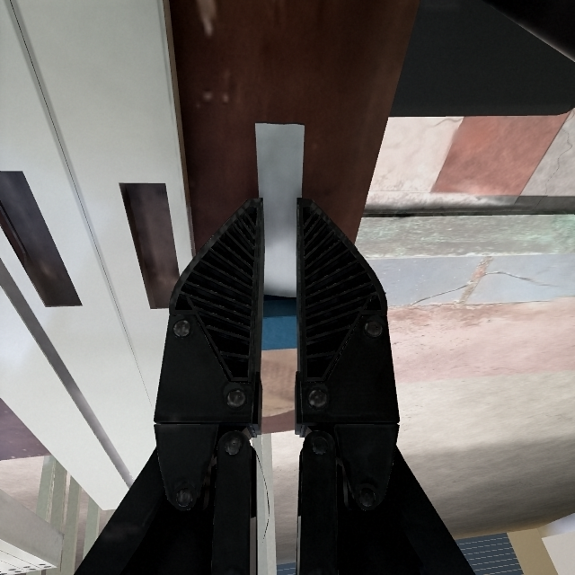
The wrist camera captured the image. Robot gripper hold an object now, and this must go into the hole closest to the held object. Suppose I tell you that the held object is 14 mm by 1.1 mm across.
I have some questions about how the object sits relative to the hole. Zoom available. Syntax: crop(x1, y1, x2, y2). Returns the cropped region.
crop(210, 200, 340, 330)
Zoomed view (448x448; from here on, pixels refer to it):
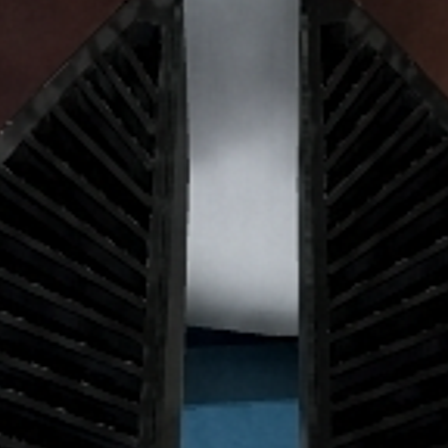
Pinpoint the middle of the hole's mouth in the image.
(242, 337)
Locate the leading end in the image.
(243, 329)
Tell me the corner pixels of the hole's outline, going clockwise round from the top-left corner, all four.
(178, 332), (302, 326), (305, 342), (180, 347)
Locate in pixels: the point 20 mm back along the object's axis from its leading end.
(243, 212)
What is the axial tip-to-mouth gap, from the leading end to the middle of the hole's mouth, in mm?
2
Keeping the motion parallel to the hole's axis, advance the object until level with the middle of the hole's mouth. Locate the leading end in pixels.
(242, 339)
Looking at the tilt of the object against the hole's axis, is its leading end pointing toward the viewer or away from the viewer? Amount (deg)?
0.6° away
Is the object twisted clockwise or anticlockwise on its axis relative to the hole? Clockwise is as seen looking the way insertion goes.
clockwise
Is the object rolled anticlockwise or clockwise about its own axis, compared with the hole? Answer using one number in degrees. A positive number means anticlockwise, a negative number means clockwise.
-13.2
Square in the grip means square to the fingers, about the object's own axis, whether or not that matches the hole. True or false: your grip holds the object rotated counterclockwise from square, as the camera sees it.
False
